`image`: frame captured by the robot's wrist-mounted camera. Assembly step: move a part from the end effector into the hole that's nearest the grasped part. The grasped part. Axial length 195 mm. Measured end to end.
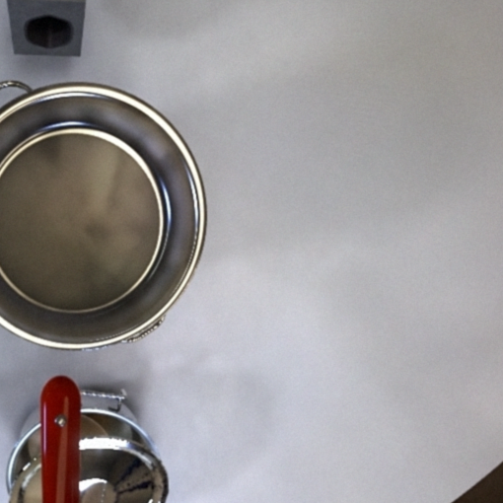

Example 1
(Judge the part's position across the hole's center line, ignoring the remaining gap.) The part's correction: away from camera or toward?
Toward the camera.

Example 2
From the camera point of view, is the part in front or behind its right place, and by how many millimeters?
Behind, 2.4 mm

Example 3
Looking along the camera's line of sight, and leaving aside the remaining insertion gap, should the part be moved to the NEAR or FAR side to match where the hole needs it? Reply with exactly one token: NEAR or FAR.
NEAR

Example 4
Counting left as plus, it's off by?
-3.9 mm

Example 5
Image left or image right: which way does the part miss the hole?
Image right

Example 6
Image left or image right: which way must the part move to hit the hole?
Image left
